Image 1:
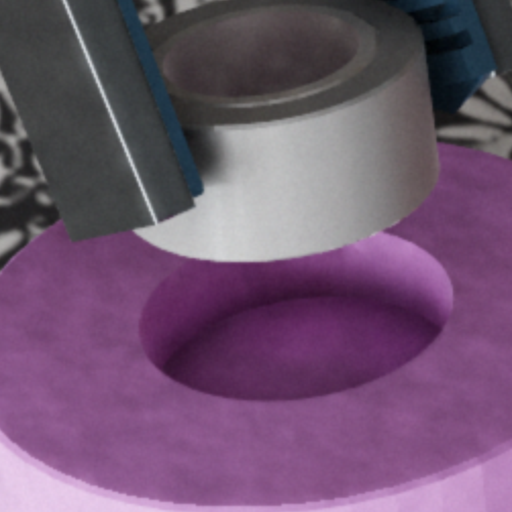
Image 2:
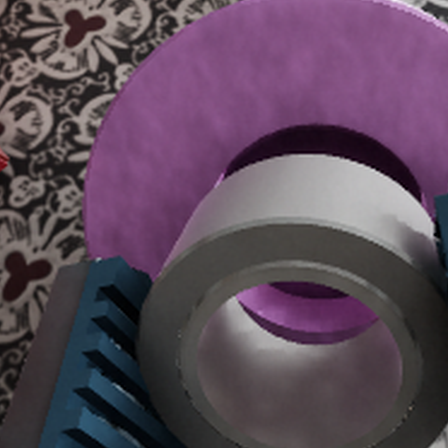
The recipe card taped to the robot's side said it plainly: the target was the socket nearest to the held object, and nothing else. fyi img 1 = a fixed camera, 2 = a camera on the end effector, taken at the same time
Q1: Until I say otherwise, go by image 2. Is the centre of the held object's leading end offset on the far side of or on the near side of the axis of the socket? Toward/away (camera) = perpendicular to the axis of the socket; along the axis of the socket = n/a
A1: near side
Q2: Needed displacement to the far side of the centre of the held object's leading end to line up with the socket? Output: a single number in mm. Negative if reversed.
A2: 1.9
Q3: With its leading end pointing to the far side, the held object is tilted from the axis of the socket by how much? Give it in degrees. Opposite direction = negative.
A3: -5
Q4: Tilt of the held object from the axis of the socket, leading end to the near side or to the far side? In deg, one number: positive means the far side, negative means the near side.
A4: -5
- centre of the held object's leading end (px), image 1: (280, 189)
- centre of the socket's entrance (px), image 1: (295, 310)
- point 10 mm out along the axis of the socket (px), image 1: (285, 245)
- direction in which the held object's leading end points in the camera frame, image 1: [0.17, 0.86, 0.48]
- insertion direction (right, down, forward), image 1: [0.17, 0.81, 0.56]
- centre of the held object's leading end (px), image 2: (311, 276)
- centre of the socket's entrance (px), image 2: (317, 232)
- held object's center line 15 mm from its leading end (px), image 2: (301, 347)
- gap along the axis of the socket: 19.4 mm
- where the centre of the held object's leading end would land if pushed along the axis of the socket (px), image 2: (318, 222)
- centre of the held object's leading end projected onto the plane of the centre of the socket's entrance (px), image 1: (299, 318)
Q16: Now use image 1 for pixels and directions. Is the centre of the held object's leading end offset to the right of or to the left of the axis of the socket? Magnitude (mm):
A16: right, 0.4 mm
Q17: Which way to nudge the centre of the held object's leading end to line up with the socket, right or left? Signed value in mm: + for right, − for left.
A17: -0.4
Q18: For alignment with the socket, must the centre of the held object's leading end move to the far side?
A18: yes
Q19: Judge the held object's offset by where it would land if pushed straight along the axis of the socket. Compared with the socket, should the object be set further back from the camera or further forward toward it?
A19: Further back
